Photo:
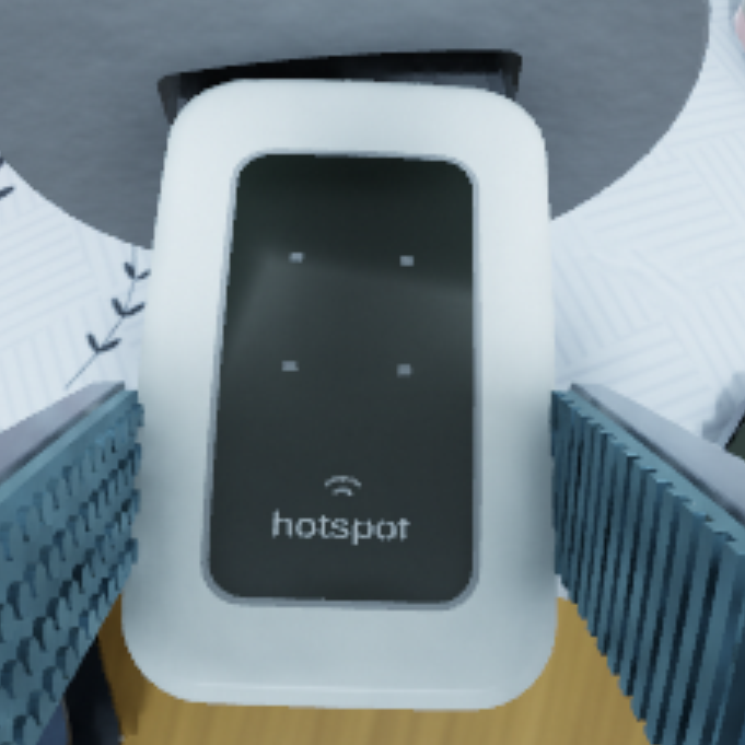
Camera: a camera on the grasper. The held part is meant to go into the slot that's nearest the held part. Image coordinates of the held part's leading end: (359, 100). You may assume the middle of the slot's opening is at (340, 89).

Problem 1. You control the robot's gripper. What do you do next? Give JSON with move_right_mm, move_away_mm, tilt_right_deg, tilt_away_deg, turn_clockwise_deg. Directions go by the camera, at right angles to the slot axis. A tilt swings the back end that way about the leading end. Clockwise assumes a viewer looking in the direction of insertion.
{"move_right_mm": -2.8, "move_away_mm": -0.2, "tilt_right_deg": 6, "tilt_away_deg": -6, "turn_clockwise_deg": -3}
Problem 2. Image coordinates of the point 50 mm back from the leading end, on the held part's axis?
(346, 393)
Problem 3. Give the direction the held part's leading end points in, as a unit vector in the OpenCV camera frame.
[0.03, -0.99, 0.10]
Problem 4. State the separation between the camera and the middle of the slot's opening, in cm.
14.2 cm
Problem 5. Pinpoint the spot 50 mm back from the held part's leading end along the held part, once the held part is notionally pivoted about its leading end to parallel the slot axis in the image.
(383, 380)
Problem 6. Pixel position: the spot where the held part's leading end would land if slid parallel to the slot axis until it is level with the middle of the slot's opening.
(358, 89)
